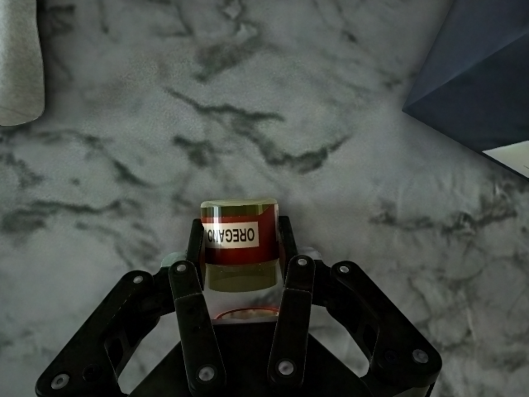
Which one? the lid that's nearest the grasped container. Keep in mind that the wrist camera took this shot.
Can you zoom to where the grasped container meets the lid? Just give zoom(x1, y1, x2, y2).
zoom(170, 170, 380, 380)
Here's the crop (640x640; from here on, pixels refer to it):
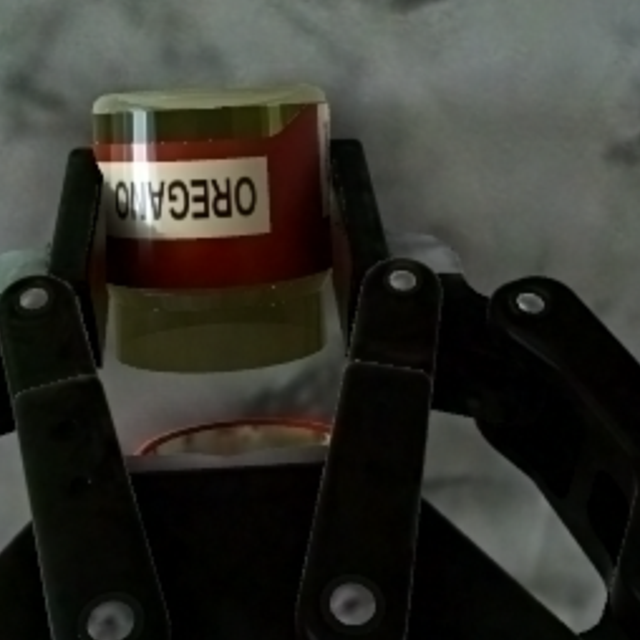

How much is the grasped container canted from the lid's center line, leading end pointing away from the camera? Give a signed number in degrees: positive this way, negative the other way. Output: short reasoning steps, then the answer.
If it were straight, the grasped container would be seen about 79° from end-on
It's seen about 77° from end-on
Its back end leans 79 - 77 = 2° nearer to the camera, so its leading end points further from the camera
Answer: 2

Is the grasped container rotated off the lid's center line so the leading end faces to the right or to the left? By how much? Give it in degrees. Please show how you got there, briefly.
Leading end at (221, 346)
30 mm back along its center line: (213, 187)
If it were straight, that would be at (215, 187)
The difference has a component of 2.4 px to the left
At about 5.27 px/mm, that's 2.4 / 5.27 = 0.5 mm
Its back end leans asin(0.5 / 30) = 1° that way, so its leading end points to the right
Answer: right, 1°
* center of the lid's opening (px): (247, 449)
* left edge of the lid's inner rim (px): (139, 456)
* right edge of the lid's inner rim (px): (354, 443)
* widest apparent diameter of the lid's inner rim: 216 px
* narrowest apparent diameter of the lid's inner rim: 66 px
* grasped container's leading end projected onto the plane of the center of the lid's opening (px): (225, 450)
